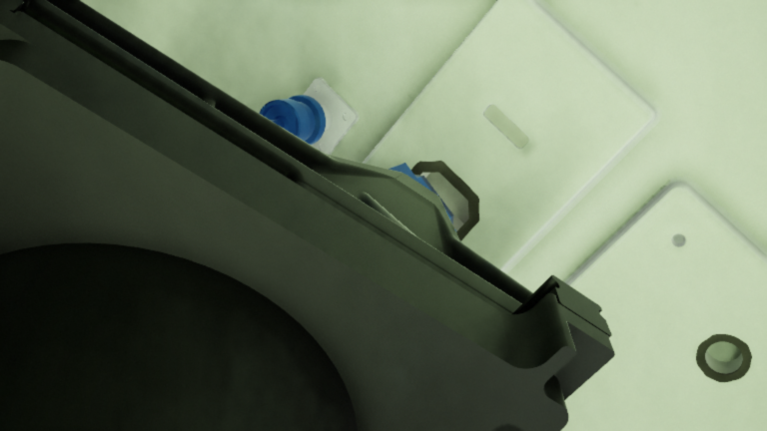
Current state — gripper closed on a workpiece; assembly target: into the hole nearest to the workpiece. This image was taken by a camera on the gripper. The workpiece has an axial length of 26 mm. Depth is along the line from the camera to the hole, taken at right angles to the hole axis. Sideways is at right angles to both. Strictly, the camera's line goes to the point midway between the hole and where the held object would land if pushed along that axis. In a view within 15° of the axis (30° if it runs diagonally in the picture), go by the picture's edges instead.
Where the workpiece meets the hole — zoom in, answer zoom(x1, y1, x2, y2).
zoom(370, 110, 500, 240)
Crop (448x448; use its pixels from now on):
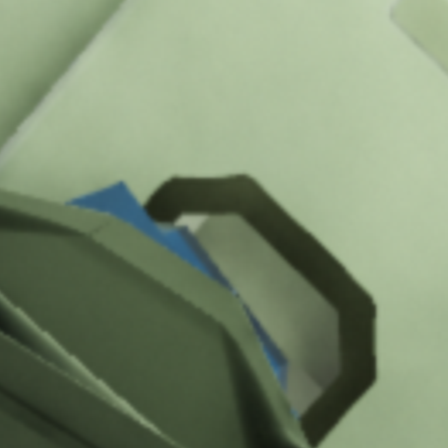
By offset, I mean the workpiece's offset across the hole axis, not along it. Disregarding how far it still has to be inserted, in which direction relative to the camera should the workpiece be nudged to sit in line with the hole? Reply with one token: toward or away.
away
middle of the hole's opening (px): [249, 305]
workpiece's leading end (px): [198, 325]
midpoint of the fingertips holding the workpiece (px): [92, 344]
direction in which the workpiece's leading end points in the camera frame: [0.39, -0.18, 0.90]
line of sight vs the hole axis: 21°
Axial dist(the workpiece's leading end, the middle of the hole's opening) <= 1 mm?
no
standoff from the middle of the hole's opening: 1.59 cm
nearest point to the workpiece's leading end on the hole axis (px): [181, 340]
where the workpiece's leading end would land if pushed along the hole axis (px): [265, 291]
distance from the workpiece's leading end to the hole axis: 0.19 cm
